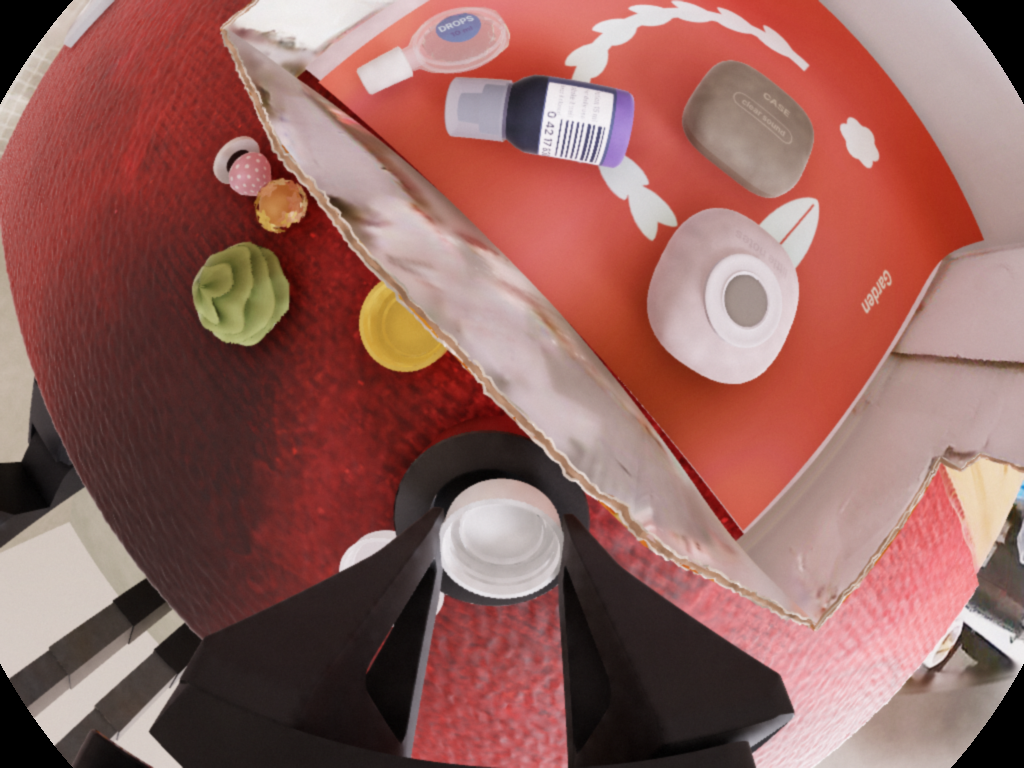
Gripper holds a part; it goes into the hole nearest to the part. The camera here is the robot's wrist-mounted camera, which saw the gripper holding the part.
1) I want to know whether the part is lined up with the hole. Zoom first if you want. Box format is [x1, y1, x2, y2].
[370, 360, 650, 640]
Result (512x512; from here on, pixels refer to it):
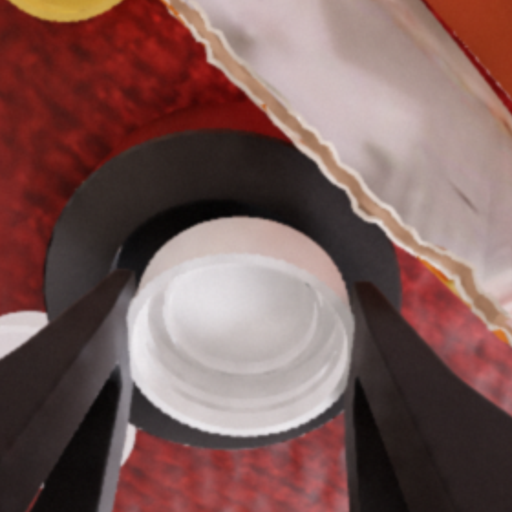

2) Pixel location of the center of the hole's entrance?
x=219, y=307

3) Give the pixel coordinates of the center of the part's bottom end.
x=243, y=302

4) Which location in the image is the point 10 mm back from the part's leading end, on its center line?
x=240, y=339

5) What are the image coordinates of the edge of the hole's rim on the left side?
x=106, y=290

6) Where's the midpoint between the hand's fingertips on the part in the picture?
x=242, y=308

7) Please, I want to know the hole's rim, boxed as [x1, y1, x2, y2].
[106, 199, 334, 401]

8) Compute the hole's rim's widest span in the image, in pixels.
229 px

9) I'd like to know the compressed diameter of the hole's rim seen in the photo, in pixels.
201 px

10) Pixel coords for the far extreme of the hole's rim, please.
x=207, y=401

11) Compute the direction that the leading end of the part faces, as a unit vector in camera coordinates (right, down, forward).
[0.02, -0.24, 0.97]

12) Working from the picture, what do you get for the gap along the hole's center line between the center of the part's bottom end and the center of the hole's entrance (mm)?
3.0 mm

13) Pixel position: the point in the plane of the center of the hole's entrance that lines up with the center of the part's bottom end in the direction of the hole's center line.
x=244, y=294

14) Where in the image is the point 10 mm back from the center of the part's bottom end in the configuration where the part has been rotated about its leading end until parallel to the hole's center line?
x=240, y=330

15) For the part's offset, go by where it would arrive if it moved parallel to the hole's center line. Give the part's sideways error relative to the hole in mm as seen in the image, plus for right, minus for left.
+3.8 mm

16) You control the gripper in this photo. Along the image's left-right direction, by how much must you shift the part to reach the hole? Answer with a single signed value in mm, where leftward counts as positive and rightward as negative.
+3.8 mm

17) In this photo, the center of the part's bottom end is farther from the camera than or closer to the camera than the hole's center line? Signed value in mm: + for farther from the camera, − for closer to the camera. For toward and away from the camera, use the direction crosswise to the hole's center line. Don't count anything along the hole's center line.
-2.9

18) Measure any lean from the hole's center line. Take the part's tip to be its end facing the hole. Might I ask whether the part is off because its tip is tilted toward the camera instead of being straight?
Yes

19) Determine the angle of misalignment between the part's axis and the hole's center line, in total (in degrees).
9°
